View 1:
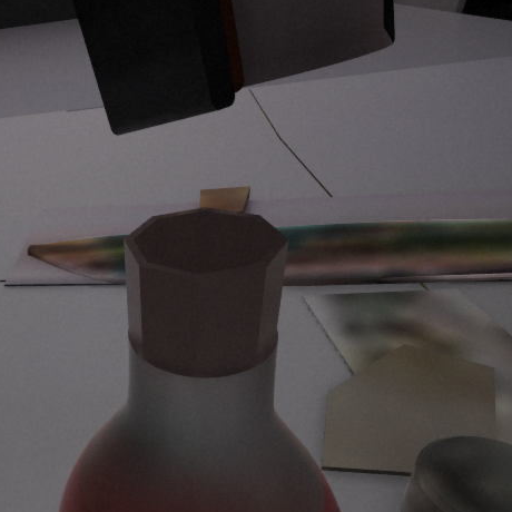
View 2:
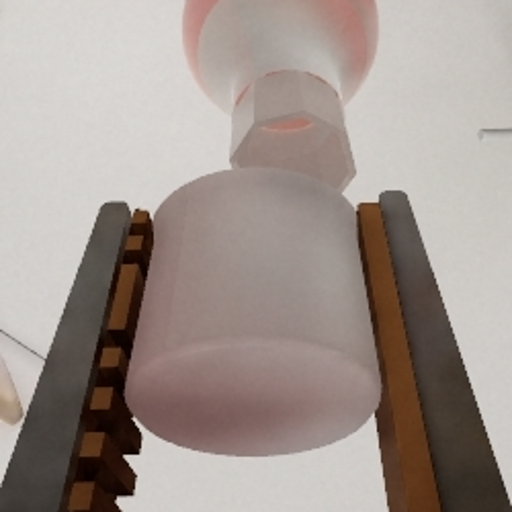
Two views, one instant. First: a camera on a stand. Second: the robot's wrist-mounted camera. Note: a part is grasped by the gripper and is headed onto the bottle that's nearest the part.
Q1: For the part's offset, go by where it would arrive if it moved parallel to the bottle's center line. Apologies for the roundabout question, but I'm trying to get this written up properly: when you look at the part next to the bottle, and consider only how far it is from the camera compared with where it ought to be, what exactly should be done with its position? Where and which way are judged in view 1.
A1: Move it closer to the camera

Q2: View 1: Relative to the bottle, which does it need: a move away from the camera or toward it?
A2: toward

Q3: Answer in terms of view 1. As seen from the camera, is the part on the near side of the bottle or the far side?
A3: far

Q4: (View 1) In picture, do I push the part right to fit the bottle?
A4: No

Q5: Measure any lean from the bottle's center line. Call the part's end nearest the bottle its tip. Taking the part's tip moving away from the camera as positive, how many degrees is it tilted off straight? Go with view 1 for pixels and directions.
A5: -8°

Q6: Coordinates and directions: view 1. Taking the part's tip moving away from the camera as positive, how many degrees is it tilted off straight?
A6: -8°

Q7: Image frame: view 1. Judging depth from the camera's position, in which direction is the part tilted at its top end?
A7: Away from the camera's position

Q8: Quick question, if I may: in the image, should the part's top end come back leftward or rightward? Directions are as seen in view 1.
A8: It should come back 9° rightward.

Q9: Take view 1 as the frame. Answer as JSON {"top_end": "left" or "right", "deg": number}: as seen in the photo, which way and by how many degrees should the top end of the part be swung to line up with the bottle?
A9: {"top_end": "right", "deg": 9}
